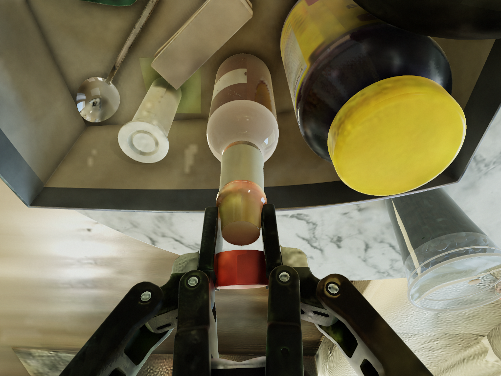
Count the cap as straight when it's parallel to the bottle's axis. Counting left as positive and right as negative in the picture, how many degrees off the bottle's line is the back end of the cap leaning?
-3°

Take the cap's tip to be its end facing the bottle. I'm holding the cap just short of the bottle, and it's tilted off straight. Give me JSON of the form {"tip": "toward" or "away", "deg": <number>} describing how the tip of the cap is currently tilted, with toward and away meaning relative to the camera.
{"tip": "toward", "deg": 27}

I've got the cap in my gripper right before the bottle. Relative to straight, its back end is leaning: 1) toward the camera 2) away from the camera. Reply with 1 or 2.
2

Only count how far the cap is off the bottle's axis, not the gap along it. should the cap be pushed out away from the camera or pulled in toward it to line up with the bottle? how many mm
pulled in toward the camera, 7 mm

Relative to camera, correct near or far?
Near
